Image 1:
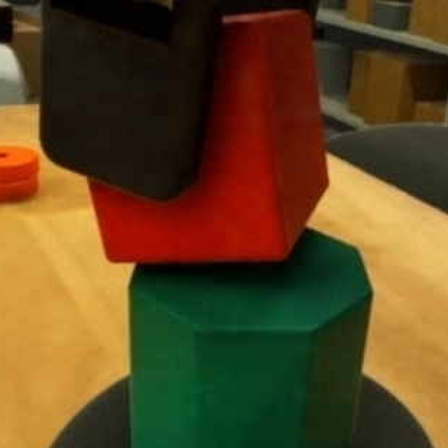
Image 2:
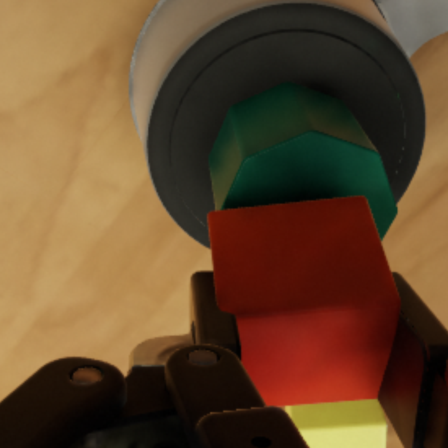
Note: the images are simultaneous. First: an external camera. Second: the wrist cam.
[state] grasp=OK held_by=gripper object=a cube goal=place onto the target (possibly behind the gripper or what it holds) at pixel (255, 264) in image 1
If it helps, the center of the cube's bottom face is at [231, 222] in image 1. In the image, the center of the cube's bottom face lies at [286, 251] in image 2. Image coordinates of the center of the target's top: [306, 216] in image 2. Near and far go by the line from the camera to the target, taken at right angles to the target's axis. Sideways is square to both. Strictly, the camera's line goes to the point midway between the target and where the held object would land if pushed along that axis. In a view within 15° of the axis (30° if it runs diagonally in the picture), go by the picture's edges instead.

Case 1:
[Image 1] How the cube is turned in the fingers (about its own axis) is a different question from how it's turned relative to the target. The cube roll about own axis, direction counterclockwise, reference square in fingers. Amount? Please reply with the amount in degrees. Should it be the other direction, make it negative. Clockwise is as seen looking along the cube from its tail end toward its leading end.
7.3

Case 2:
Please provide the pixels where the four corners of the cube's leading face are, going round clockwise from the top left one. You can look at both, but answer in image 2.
[206, 208], [365, 191], [359, 291], [216, 304]

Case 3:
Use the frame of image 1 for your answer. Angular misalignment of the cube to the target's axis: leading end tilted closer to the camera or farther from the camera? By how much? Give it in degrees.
4.5° closer

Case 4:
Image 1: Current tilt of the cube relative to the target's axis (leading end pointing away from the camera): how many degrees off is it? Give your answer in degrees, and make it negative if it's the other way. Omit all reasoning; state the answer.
-4.5

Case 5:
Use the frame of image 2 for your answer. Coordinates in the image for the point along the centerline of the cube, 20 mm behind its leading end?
[299, 314]

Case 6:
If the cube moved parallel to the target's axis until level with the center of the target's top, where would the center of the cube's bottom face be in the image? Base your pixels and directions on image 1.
[230, 243]

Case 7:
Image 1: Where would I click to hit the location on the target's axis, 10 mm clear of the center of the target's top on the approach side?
[259, 207]

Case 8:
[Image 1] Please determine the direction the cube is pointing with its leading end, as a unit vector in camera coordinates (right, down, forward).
[0.09, 0.94, 0.33]

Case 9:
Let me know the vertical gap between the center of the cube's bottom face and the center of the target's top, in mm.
4.0

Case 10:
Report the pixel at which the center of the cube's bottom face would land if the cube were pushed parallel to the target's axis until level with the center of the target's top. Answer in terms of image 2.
[283, 243]

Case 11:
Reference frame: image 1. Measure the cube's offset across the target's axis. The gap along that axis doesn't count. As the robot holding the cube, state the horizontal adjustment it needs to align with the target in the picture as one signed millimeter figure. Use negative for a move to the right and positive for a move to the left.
-4.4 mm

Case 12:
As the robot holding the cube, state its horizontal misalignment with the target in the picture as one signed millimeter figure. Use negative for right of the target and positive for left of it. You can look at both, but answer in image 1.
+4.4 mm

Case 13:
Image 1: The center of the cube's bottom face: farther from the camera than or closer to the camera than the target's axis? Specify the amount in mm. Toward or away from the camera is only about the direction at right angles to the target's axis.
7.0 mm farther

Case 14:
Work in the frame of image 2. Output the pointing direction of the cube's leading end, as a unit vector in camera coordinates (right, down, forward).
[0.02, -0.66, 0.75]

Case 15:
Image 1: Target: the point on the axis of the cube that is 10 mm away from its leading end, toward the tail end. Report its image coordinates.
[221, 166]

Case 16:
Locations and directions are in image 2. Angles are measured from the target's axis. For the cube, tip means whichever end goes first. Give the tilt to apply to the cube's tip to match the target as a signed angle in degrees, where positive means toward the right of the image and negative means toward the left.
-3.9°

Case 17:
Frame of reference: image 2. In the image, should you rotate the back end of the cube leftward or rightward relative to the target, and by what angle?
Rightward, 3.9°
